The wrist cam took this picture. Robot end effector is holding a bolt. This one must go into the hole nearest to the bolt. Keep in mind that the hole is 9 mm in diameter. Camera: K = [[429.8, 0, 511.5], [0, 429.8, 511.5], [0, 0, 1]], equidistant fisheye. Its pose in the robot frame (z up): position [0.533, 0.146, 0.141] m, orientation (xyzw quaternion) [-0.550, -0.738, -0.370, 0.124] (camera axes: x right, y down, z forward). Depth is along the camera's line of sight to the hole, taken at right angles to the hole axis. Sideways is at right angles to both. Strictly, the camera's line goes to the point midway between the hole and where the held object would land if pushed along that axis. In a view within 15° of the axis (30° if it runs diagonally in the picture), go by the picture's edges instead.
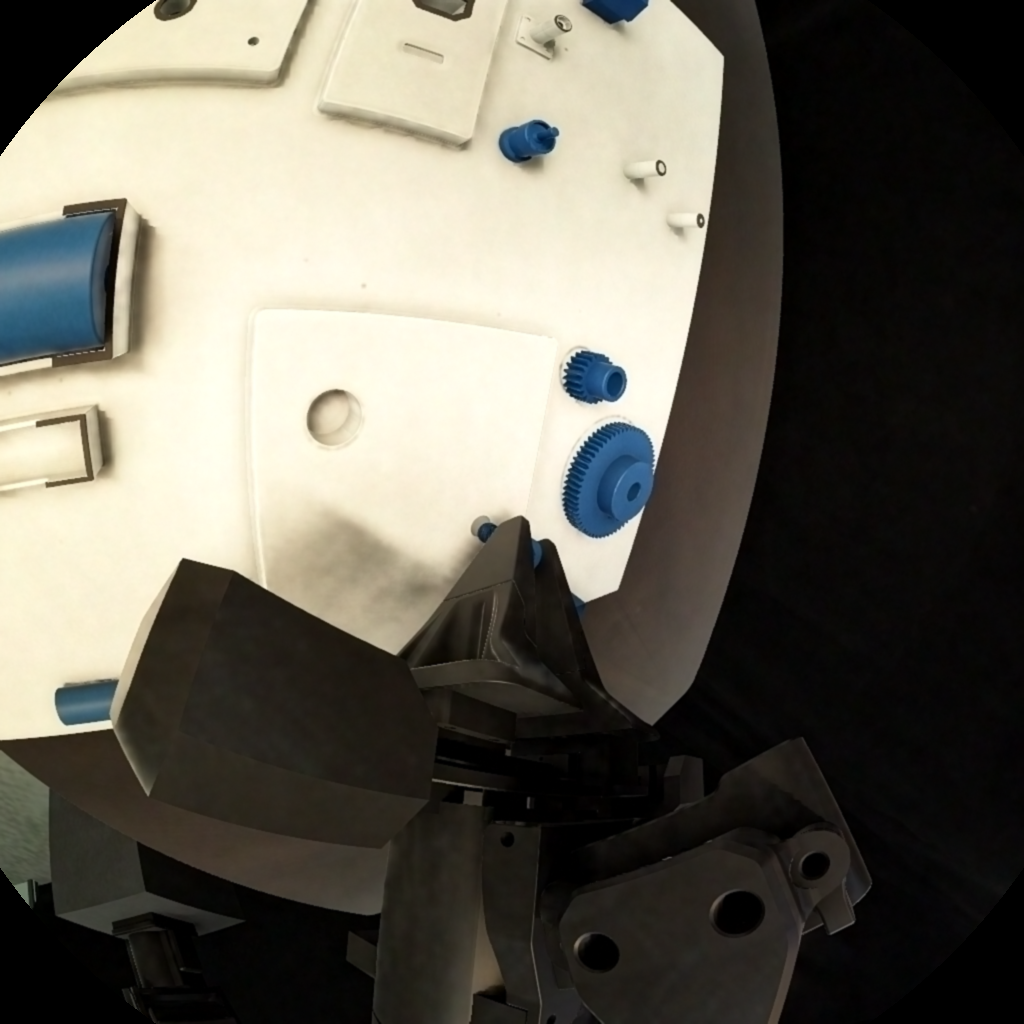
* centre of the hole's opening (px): (480, 526)
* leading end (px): (486, 532)
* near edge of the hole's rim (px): (474, 520)
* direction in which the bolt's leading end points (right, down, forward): [-0.54, -0.27, 0.80]
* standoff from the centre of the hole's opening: 0.11 cm
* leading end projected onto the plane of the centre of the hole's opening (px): (485, 530)
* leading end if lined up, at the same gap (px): (482, 527)
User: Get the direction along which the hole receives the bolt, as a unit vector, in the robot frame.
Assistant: [0.00, 0.00, -1.00]
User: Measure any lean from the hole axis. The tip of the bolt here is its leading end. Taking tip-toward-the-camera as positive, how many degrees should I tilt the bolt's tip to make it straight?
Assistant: 10 degrees
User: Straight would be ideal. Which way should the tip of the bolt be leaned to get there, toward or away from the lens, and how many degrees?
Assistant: Toward the lens, 10°
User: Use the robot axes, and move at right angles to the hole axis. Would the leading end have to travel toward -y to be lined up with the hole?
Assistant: yes
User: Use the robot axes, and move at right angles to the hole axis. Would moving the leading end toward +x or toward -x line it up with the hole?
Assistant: -x
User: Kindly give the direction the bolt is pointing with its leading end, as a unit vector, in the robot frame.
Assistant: [0.13, 0.13, -0.98]
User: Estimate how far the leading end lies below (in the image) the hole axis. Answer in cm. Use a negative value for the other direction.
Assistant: 0.03
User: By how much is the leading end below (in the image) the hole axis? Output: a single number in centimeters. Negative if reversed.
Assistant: 0.03
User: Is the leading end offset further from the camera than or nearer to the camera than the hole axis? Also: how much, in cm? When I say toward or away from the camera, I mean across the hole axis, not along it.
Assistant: further, 0.33 cm
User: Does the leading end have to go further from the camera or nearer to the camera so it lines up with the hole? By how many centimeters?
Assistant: nearer, 0.33 cm
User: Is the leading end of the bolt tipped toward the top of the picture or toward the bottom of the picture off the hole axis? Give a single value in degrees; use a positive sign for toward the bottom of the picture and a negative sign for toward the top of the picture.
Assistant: 4
